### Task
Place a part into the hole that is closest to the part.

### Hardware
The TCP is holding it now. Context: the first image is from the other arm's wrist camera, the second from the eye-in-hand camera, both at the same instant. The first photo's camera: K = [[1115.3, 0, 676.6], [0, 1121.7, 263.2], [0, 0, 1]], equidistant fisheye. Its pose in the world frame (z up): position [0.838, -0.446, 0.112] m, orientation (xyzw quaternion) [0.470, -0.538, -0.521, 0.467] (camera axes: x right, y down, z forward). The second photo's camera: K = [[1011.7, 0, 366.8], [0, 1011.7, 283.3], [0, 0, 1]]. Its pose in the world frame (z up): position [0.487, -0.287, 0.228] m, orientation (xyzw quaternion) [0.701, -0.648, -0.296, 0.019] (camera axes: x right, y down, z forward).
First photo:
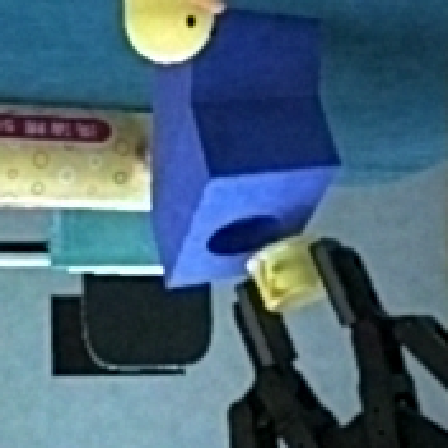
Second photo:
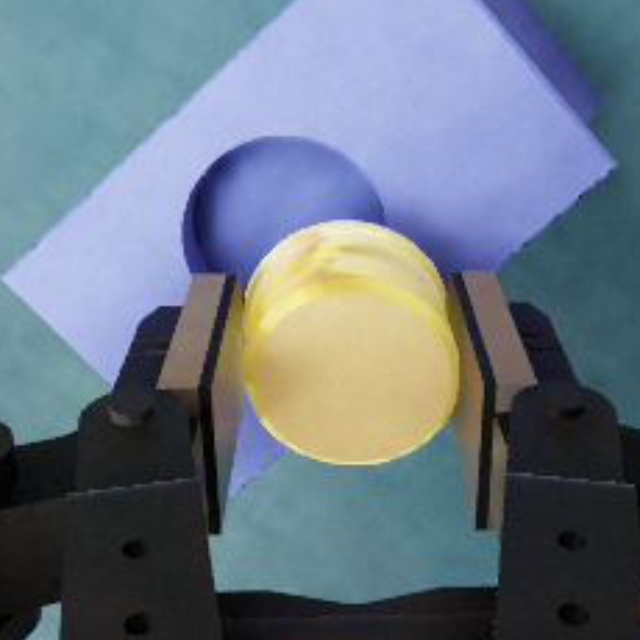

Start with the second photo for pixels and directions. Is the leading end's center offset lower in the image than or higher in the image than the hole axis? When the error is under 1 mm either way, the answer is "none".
Lower
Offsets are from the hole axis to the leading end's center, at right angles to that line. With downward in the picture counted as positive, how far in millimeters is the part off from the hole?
+11.0 mm
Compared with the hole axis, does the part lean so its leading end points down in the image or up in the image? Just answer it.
Up
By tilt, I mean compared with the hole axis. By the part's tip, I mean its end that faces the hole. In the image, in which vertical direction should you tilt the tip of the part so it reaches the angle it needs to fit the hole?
Down
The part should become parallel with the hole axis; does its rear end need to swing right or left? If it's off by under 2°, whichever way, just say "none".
none
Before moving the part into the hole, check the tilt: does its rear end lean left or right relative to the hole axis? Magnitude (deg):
1° right
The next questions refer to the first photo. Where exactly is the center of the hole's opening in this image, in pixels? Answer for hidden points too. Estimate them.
(244,236)
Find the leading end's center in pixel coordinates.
(282,250)
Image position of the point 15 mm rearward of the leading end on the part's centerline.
(295,282)
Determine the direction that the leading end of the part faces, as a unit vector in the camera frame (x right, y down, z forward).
[-0.43, -0.89, 0.12]
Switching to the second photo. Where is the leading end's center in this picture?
(346,313)
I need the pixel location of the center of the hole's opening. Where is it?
(284,236)
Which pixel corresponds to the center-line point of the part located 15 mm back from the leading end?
(348,355)
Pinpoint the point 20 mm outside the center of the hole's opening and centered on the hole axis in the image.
(278,263)
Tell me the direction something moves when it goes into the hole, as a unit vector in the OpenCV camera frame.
[-0.03, -0.24, 0.97]
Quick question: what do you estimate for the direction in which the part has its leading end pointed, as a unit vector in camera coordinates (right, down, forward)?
[-0.04, -0.40, 0.92]
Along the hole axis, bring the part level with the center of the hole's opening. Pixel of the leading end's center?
(345,299)
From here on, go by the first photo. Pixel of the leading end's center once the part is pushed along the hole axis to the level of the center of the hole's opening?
(277,231)
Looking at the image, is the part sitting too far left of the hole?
No
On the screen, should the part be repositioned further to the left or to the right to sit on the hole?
It should be repositioned further to the left.
